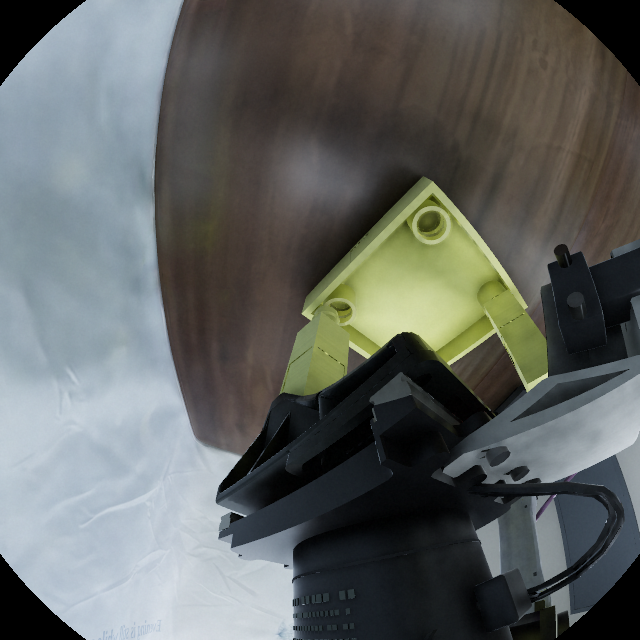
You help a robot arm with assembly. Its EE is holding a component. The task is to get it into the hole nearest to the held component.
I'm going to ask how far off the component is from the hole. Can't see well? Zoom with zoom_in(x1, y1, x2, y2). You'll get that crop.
zoom_in(280, 270, 420, 410)
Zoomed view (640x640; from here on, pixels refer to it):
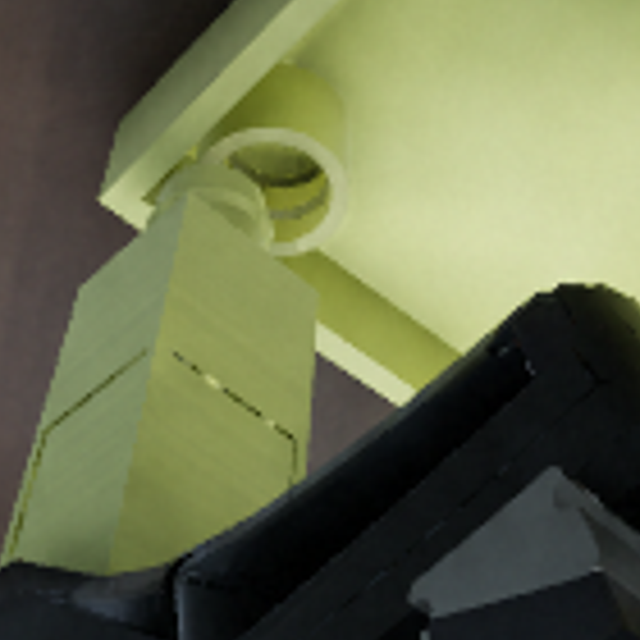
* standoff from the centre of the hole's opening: 13 mm
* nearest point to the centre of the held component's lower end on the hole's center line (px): (266, 232)
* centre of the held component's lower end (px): (212, 205)
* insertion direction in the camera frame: [0.11, -0.60, 0.79]
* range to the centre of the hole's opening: 25.1 cm
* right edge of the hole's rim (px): (331, 201)
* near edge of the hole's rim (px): (276, 142)
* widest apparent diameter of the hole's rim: 124 px
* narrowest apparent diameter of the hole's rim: 100 px

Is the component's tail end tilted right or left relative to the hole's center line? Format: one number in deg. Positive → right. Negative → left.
-1
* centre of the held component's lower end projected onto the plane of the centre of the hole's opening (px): (217, 168)
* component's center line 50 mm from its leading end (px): (178, 387)

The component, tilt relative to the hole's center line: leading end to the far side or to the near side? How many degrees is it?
0 degrees

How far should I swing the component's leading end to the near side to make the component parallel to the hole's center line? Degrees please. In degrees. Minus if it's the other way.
0
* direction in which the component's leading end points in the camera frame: [0.13, -0.59, 0.80]

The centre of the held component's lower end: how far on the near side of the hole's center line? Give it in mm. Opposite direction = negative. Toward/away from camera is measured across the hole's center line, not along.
+5

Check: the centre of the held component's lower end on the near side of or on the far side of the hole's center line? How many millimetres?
near side, 5 mm
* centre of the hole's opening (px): (270, 194)
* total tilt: 1 degree
